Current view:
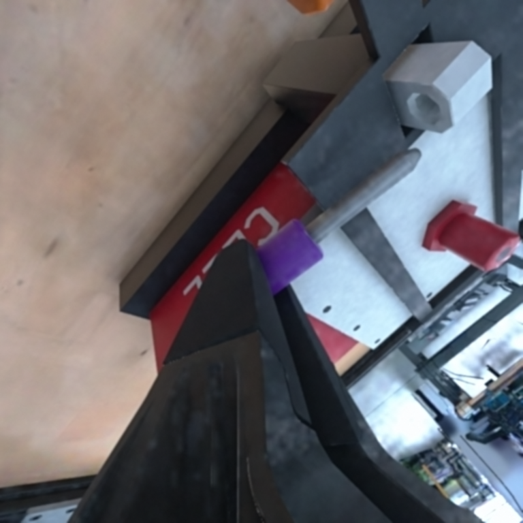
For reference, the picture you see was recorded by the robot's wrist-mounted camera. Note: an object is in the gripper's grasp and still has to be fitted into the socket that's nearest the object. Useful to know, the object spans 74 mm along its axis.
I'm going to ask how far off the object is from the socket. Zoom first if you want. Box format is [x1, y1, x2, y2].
[243, 10, 523, 290]
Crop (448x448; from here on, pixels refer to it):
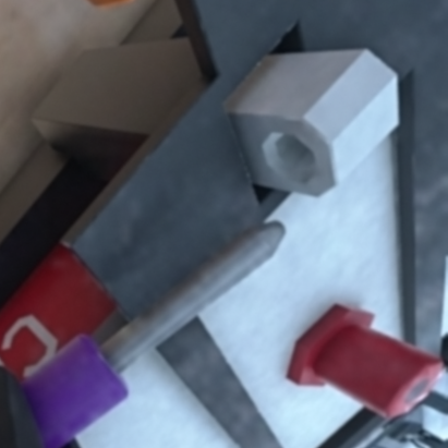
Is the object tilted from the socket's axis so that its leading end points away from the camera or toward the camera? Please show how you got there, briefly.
If it were straight, the object would be seen about 65° from end-on
It's seen about 70° from end-on
Its back end leans 70 - 65 = 5° away from the camera, so its leading end points toward the camera
Answer: Toward
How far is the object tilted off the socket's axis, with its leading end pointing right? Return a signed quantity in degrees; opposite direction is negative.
+8
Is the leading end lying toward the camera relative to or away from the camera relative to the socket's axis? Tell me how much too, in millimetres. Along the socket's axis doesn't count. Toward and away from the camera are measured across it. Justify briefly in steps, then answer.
Leading end at (281, 225), socket at (289, 158)
Gap along the axis ≈ 10.9 mm
Pushed straight in, it lands at (337, 168)
Its miss has a component of 22.7 px toward the camera
Scale that way ≈ 4.26 px/mm
Offset = 22.7 / 4.26 = 5.3 mm
Answer: Toward, 5.3 mm
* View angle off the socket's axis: 60 degrees
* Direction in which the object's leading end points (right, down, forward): [0.75, -0.60, -0.29]
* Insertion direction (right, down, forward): [0.67, -0.72, -0.19]
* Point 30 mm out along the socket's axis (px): (158, 295)
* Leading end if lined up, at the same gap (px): (239, 211)
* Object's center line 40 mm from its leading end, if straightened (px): (102, 406)
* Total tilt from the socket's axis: 10 degrees
